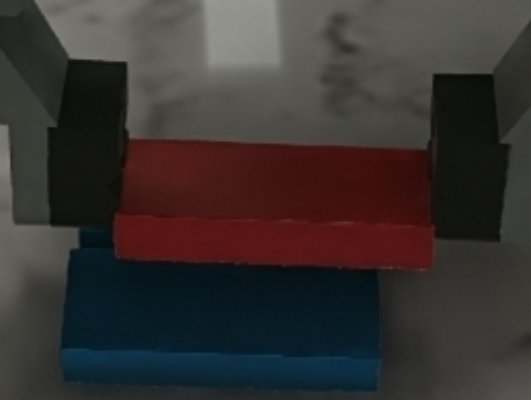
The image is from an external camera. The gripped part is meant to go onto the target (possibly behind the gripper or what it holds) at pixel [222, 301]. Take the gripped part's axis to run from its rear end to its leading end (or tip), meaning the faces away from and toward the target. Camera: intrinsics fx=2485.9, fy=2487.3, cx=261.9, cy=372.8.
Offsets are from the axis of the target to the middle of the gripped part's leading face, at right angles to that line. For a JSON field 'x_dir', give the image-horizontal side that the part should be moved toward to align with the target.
left
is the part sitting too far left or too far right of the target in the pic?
too far right
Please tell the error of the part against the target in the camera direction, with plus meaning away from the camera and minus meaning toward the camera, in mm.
+10.6 mm
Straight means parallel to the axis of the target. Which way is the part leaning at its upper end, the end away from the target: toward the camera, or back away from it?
Back away from it
